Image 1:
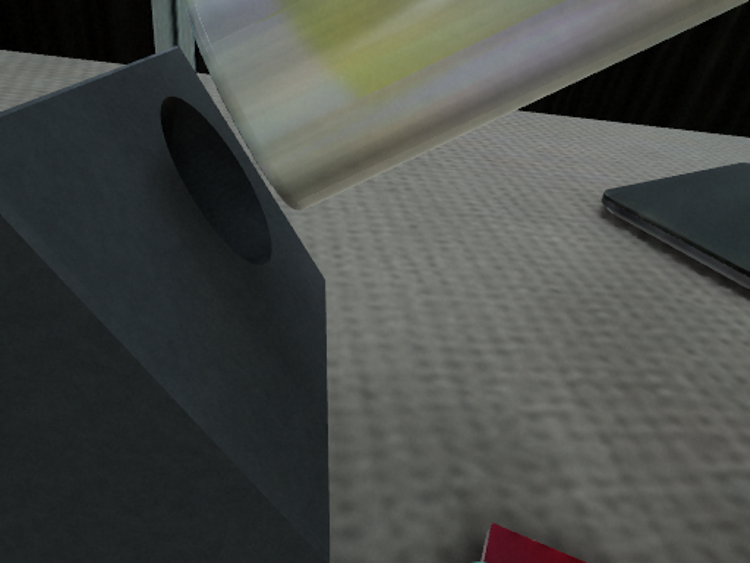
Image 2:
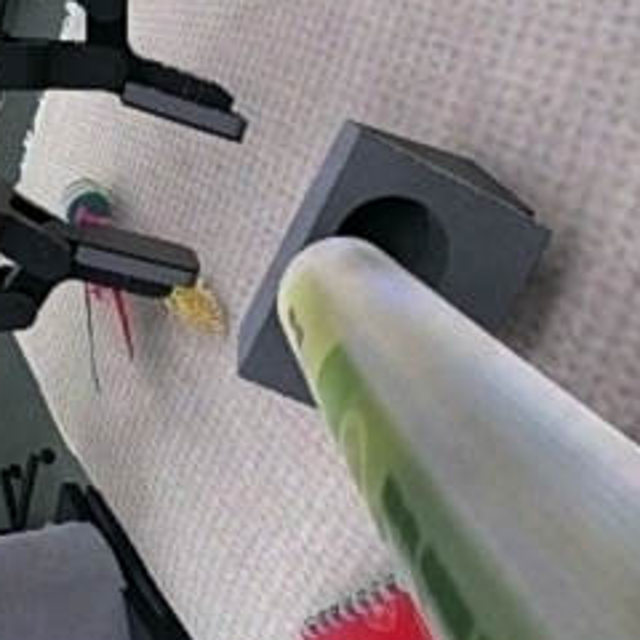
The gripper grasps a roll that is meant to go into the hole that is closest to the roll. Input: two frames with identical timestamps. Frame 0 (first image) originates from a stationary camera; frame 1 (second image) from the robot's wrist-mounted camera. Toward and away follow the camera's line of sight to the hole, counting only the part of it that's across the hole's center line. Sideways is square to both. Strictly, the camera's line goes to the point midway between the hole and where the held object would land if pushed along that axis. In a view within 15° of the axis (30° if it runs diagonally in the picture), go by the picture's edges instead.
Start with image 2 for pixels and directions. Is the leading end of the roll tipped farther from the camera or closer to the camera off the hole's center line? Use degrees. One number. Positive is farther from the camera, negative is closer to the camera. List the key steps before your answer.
If it were straight, the roll would be seen about 19° from end-on
It's seen about 19° from end-on
Its rear end leans 19 - 19 = 0°
So: 0
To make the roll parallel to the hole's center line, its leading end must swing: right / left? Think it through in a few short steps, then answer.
Leading end at (339, 298)
50 mm back along its center line: (380, 351)
If it were straight, that would be at (361, 363)
The difference has a component of 23.2 px right
At about 4.17 px/mm, that's 23.2 / 4.17 = 5.6 mm
Its rear end leans asin(5.6 / 50) = 6° that way, so its leading end points left
So: right
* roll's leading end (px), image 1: (243, 112)
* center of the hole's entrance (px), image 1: (222, 183)
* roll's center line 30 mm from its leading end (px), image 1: (403, 36)
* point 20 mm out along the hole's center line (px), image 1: (305, 139)
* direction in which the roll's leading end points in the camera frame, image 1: [-0.91, 0.42, 0.03]
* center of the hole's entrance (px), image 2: (390, 254)
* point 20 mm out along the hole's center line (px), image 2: (401, 272)
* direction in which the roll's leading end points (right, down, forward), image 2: [-0.34, -0.11, 0.93]
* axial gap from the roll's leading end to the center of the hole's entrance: 15.3 mm
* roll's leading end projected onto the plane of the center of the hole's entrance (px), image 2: (334, 282)
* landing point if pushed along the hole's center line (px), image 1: (168, 153)
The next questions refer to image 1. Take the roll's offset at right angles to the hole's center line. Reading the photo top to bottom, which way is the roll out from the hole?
Toward the top
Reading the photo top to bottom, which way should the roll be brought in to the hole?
Toward the bottom
